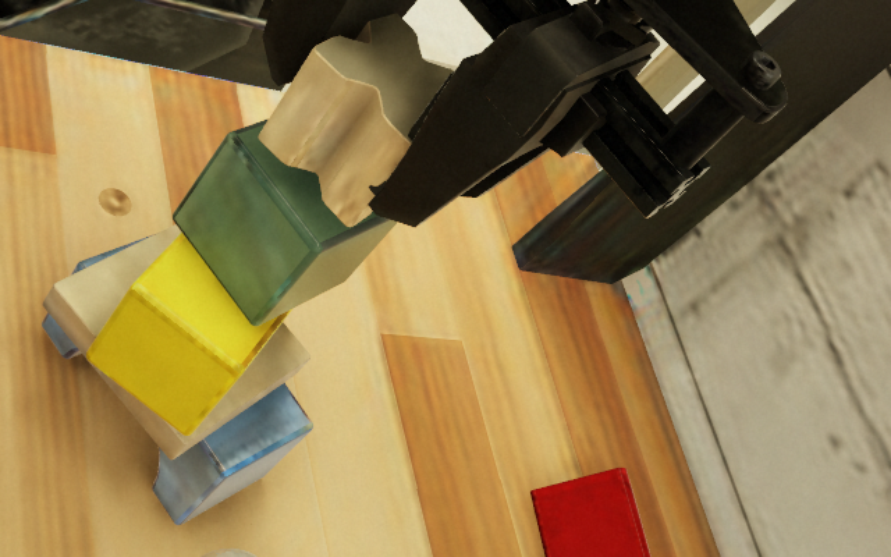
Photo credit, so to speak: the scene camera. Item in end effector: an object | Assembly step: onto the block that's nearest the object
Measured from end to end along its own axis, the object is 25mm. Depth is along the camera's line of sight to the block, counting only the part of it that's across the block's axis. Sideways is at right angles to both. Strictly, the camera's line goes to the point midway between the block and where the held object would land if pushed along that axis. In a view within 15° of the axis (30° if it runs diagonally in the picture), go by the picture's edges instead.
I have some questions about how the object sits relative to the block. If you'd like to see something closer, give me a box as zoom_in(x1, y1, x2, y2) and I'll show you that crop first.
zoom_in(130, 0, 510, 380)
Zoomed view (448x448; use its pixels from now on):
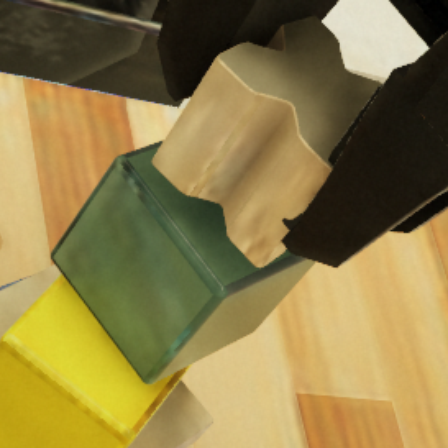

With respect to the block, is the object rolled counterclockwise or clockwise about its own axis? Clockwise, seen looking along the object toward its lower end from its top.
Counterclockwise

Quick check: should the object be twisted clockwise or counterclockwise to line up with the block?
clockwise

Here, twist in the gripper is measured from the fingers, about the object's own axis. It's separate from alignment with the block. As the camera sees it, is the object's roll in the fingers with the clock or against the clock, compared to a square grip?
against the clock

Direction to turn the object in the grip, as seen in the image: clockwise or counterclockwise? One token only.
clockwise

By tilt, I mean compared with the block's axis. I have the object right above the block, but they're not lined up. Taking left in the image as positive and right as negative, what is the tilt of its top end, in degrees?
2°

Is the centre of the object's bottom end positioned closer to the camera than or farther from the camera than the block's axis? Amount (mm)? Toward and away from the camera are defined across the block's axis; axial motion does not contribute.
Closer, 4 mm

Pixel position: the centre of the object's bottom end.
(248, 187)

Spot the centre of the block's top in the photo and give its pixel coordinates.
(228, 199)

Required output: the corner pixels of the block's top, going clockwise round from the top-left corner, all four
(114, 153), (233, 112), (335, 243), (223, 296)

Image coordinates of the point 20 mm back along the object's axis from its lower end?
(305, 106)

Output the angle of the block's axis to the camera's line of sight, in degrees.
48°

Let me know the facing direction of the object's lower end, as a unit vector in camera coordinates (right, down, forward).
[-0.49, 0.55, 0.68]

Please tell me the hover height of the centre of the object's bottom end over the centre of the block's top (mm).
8 mm

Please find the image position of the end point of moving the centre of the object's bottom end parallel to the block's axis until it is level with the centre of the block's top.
(225, 215)

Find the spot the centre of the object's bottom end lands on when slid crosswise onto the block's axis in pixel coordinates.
(251, 170)
